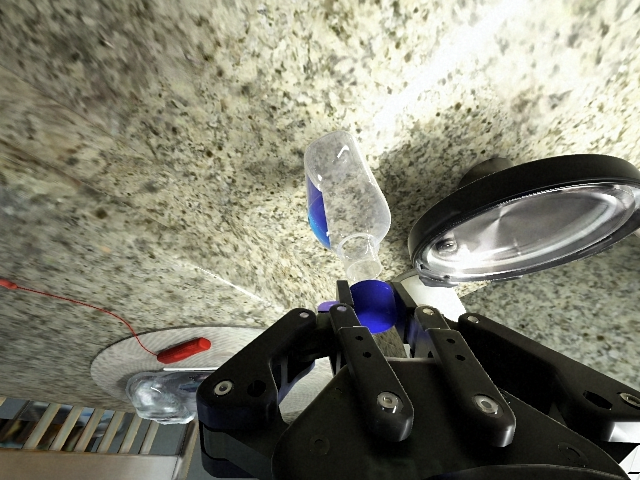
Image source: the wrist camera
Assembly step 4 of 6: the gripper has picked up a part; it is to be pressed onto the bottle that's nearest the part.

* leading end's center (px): [369, 294]
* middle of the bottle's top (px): [363, 271]
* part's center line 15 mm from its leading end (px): [372, 315]
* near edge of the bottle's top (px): [360, 259]
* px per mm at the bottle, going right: 1.5
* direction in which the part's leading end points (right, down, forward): [0.03, -0.64, 0.76]
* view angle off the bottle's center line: 52 deg
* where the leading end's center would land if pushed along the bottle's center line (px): [363, 273]
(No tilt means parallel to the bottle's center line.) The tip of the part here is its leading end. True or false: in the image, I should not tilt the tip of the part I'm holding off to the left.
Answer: False
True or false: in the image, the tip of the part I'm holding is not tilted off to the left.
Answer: True
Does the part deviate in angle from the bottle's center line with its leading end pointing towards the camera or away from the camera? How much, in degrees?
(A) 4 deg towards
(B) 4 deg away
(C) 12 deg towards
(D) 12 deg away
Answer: B
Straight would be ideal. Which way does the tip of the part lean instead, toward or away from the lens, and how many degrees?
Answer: Away from the lens, 4°
